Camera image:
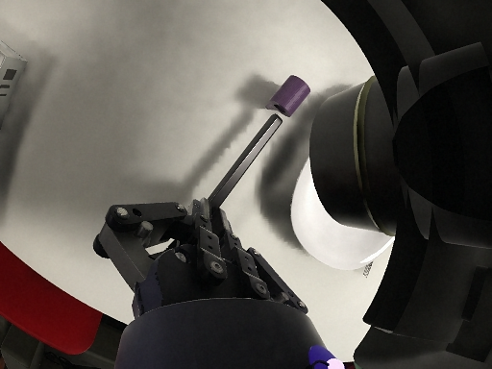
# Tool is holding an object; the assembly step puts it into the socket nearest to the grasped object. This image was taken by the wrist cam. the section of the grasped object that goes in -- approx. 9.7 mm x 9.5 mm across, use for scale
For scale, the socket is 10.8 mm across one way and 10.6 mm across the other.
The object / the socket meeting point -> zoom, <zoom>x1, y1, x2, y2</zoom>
<zoom>230, 60, 330, 160</zoom>
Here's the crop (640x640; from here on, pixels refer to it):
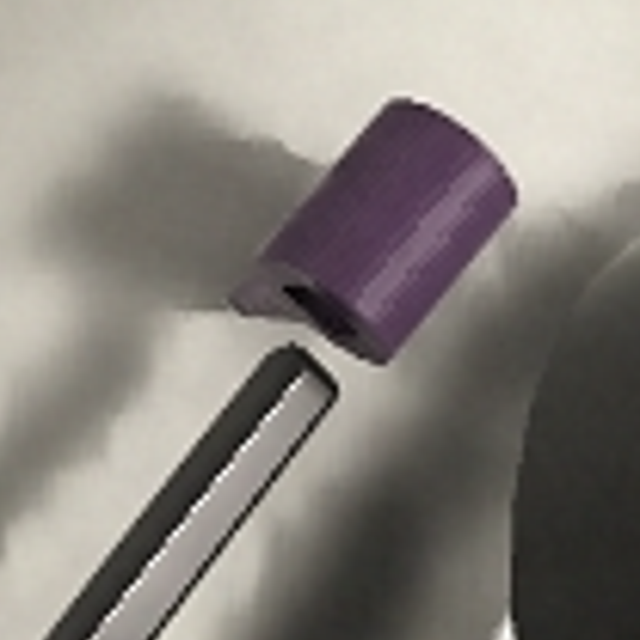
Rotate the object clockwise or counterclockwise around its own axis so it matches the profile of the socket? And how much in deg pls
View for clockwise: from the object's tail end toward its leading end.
Unclear from this view: somewhere between 18 degrees clockwise and 22 degrees counterclockwise. A closer look or another angle would help.
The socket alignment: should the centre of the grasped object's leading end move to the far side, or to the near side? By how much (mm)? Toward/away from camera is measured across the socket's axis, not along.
Can't tell exactly from this view: probably between 12.0 mm to the near side and 3.0 mm to the far side. I'd look again from closer, or from another side.
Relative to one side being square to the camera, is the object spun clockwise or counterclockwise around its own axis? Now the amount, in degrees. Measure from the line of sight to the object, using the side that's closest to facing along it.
Unclear from this view: probably between 39 degrees clockwise and 2 degrees counterclockwise. I'd look again from closer, or from another side.
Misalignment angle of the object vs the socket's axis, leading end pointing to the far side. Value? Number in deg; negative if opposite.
3
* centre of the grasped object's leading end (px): [314, 361]
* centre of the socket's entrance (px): [320, 311]
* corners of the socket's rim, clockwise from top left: [277, 285], [306, 284], [365, 338], [333, 337]
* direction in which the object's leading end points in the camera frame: [0.61, -0.79, -0.06]
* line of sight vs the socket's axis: 76 degrees
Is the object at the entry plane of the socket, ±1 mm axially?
no
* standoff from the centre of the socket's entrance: 4.1 mm
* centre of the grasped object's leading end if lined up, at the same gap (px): [301, 334]
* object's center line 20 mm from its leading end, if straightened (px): [222, 472]
